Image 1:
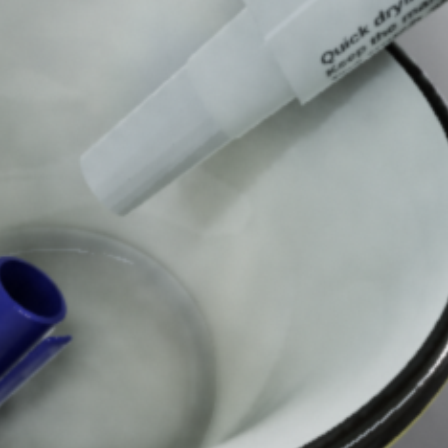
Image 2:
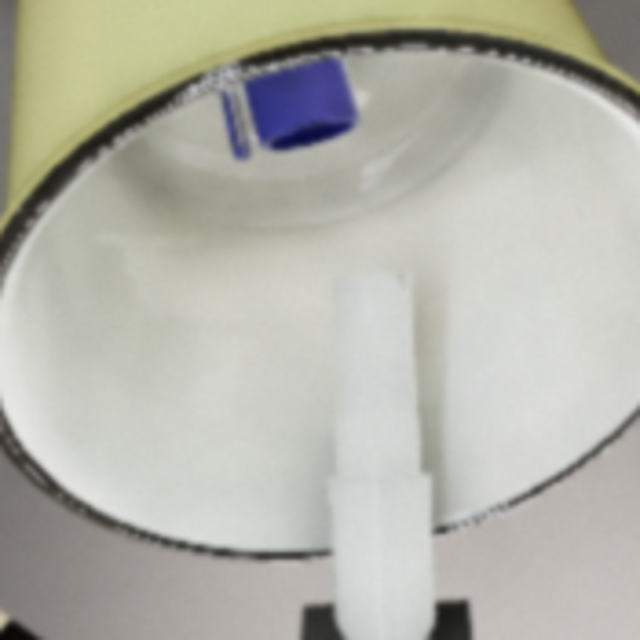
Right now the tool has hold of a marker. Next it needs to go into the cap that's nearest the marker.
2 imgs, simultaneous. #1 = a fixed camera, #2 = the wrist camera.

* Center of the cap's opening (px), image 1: (31, 288)
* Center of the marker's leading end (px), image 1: (106, 184)
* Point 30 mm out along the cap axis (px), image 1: (145, 162)
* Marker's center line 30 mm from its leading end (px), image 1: (273, 52)
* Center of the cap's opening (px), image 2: (311, 135)
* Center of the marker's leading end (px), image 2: (370, 276)
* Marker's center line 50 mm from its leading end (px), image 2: (385, 610)
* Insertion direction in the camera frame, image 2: [-0.26, -0.97, 0.02]
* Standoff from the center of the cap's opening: 22.7 mm
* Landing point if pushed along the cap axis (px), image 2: (331, 130)
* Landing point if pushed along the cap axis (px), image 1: (27, 275)

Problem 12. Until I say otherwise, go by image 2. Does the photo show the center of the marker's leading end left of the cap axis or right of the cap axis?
Right

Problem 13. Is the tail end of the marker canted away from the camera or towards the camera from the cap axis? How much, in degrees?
0°

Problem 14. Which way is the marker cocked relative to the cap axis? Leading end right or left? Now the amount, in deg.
Right, 12°

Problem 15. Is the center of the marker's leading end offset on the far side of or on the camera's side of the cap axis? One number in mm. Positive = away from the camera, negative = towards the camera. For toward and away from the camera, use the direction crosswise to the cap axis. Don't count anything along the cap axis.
+0.3

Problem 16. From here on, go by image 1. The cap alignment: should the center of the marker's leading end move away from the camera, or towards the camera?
Towards

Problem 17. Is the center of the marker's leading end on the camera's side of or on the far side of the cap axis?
Far side
